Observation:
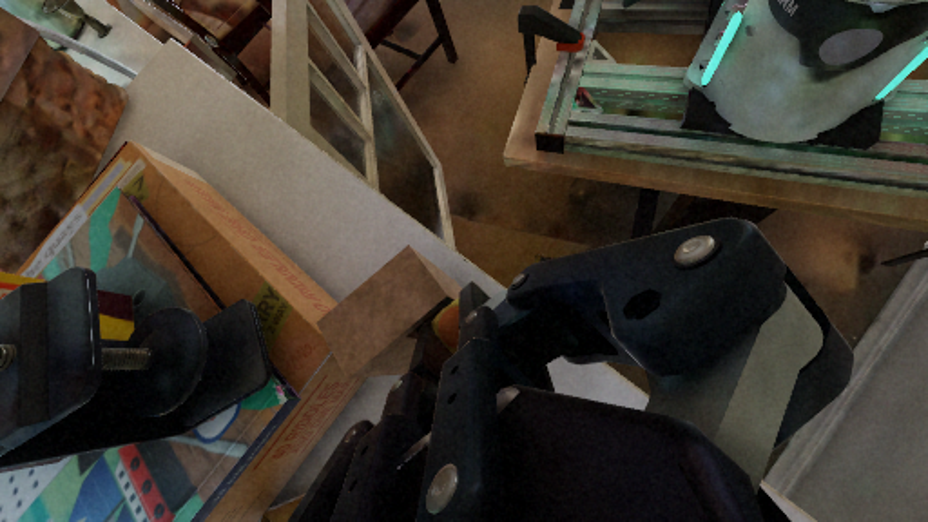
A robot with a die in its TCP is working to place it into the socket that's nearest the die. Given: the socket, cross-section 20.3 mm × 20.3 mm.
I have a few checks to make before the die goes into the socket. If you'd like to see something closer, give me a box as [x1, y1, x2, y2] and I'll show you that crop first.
[340, 180, 530, 370]
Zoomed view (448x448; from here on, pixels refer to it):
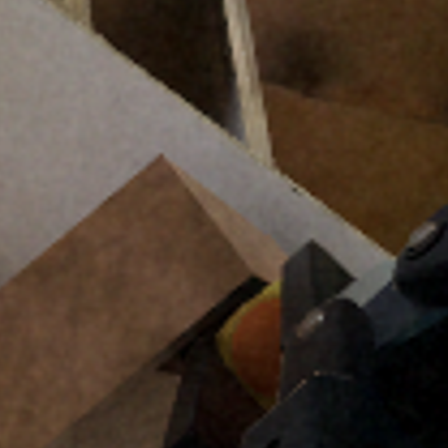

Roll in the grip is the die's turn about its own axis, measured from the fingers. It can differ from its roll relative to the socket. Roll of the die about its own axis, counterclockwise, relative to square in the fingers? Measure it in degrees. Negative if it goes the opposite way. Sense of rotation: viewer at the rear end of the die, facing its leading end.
-10

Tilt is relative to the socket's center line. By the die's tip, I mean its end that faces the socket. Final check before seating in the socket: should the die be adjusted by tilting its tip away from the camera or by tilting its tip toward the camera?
It should be adjusted by tilting its tip 7° away from the camera.

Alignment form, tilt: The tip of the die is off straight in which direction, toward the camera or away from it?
The tip is off straight by 7° toward the camera.

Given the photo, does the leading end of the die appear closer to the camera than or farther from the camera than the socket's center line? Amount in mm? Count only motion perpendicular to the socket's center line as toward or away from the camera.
Unclear from this view: somewhere between 12.0 mm closer and 0.0 mm. A closer look or another angle would help.

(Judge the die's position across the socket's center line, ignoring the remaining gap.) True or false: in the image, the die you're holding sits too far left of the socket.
False

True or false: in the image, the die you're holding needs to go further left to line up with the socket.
True
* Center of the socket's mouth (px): (217, 340)
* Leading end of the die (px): (257, 306)
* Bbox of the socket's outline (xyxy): [153, 298, 274, 378]
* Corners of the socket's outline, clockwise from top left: (153, 371), (241, 298), (274, 313), (195, 378)
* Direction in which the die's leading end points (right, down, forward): [-0.62, -0.74, 0.26]
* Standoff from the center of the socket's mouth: 1.7 mm
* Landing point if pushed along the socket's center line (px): (252, 299)
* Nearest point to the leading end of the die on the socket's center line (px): (222, 347)
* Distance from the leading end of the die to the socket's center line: 12.3 mm
